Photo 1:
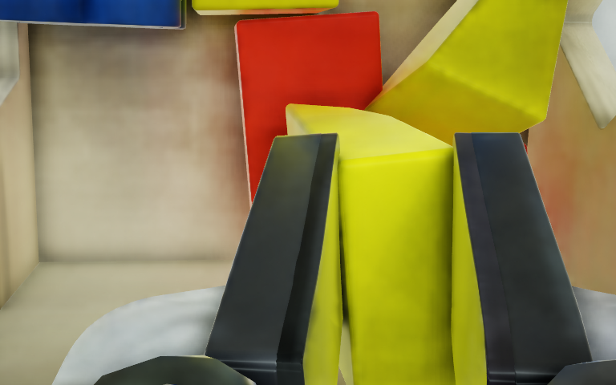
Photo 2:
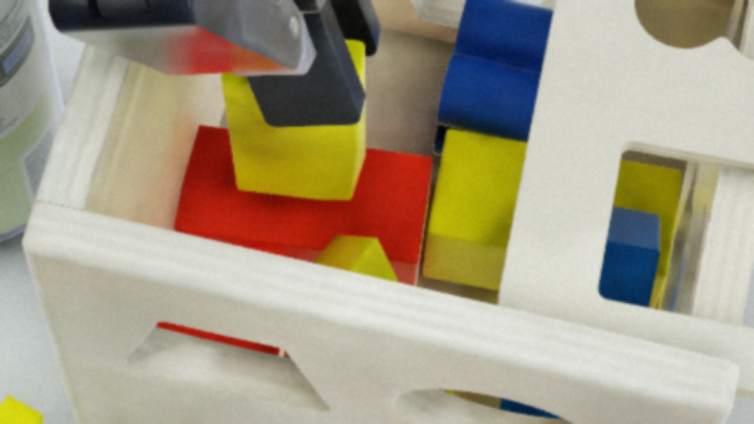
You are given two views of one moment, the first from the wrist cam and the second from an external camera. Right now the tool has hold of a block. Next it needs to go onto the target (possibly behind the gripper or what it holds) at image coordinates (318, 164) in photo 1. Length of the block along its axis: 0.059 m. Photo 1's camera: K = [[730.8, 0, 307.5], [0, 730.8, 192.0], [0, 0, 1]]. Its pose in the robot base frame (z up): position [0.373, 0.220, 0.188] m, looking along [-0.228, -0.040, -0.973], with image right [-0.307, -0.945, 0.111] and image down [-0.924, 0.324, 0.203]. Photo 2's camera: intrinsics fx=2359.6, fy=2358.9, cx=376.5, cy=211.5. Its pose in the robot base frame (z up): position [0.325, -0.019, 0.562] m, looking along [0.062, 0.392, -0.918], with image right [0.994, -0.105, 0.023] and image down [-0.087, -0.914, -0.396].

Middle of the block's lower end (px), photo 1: (327, 177)
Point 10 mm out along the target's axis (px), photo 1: (325, 172)
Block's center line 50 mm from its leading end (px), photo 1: (389, 256)
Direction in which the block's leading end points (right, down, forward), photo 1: [-0.13, -0.21, 0.97]
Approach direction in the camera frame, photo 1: [-0.11, -0.20, 0.97]
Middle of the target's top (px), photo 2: (304, 191)
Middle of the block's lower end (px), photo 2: (301, 172)
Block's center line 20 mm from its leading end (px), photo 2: (299, 137)
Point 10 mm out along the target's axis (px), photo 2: (303, 174)
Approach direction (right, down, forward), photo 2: [-0.02, 0.40, 0.92]
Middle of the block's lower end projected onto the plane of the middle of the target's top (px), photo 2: (301, 192)
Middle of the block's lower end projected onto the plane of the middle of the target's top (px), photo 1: (319, 166)

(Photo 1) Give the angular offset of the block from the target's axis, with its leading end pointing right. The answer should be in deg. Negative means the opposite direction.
-1

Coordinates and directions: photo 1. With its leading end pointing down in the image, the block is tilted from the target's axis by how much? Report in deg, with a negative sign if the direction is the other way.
-1

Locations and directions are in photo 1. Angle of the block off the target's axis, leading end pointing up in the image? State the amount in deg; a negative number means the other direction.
+1
